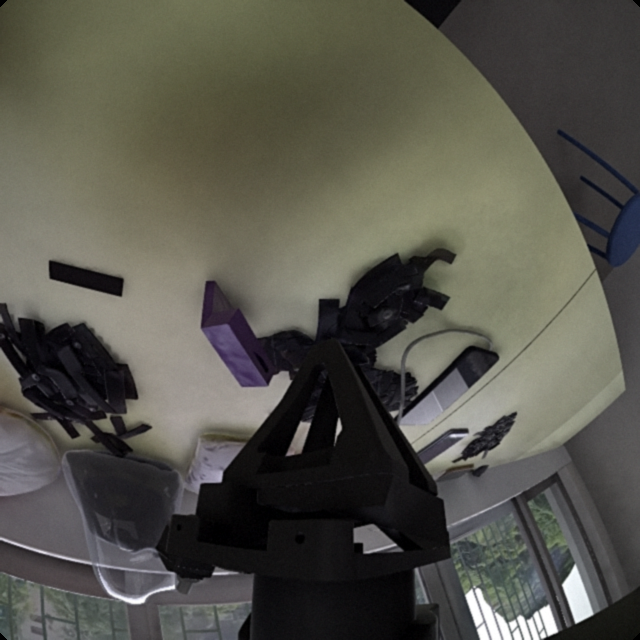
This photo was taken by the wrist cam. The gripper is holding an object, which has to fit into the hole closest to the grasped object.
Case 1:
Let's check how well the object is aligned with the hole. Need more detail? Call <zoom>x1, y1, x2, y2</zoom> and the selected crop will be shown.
<zoom>240, 250, 430, 440</zoom>
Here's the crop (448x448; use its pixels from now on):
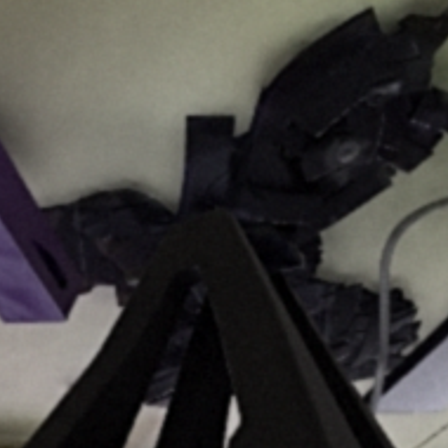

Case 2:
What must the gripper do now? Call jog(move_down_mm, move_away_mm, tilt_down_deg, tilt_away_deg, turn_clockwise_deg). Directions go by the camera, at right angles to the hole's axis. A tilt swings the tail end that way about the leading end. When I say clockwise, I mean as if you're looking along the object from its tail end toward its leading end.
jog(-1.2, -6.0, 0, 10, 0)
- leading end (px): (110, 261)
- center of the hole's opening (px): (49, 261)
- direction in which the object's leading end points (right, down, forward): [-0.83, 0.14, 0.55]
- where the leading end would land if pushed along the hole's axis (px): (64, 265)
